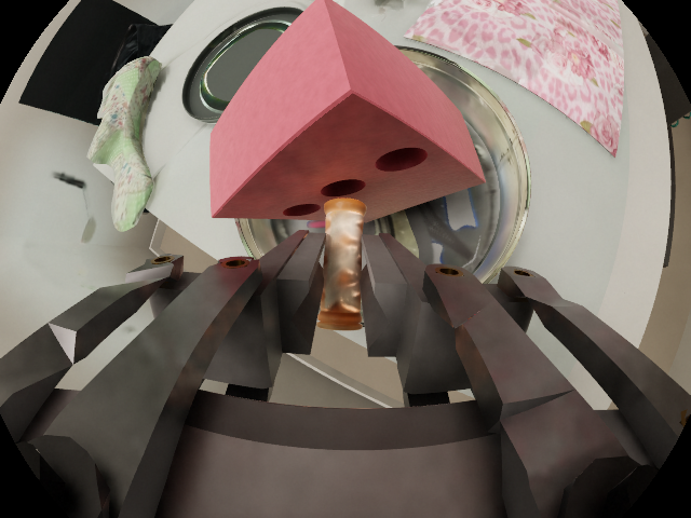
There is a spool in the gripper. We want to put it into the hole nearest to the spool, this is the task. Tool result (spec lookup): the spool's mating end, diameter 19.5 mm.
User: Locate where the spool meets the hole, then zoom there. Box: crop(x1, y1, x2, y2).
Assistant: crop(260, 160, 470, 370)
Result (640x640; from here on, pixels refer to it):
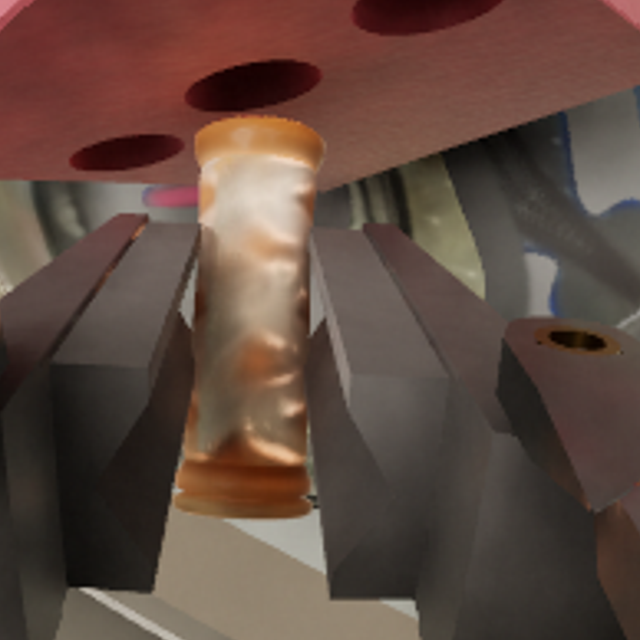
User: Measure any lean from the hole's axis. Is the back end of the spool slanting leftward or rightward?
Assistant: It slants leftward.
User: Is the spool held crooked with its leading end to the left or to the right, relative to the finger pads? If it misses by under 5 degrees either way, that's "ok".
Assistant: ok
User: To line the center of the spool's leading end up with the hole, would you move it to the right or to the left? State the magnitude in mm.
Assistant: 0.4 mm right
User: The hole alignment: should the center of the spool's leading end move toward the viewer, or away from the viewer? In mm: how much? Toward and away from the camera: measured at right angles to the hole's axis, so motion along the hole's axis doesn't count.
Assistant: 6.5 mm toward
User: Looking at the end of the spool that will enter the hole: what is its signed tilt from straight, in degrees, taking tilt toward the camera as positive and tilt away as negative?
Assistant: -5°
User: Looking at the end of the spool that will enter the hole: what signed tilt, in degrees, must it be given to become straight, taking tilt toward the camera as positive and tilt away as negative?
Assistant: 5°
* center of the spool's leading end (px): [260, 138]
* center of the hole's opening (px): [253, 87]
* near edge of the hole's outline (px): [248, 63]
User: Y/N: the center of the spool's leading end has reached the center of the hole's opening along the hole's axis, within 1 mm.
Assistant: no
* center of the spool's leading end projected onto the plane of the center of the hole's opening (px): [253, 102]
